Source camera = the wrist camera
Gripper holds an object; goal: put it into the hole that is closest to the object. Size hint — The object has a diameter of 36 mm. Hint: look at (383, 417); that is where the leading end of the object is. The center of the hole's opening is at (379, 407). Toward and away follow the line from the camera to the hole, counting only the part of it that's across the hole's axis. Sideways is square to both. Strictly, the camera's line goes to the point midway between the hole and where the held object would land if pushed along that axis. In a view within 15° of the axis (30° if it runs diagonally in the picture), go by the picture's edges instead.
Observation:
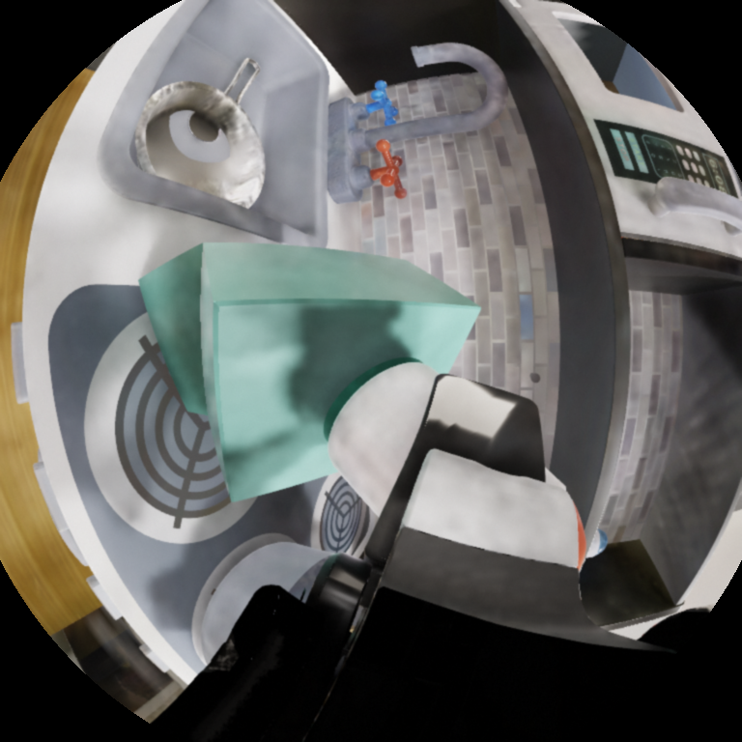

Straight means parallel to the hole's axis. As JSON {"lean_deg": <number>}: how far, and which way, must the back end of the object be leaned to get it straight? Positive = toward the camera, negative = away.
{"lean_deg": -3}
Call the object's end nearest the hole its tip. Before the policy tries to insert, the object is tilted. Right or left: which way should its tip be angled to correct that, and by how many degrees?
Right, 6 degrees
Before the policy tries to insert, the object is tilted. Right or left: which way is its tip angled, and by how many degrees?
Left, 6 degrees
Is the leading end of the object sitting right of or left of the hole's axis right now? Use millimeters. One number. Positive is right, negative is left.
-1
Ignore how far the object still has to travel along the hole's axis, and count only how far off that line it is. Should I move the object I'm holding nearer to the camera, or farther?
I should move it farther.
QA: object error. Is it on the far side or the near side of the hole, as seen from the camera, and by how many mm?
Near side, 11 mm
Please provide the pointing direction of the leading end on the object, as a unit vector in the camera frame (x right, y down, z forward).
[-0.58, -0.52, 0.63]
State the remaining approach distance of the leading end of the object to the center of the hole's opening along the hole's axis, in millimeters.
9 mm
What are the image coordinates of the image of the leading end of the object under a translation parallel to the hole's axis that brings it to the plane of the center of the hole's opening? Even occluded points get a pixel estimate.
(365, 394)
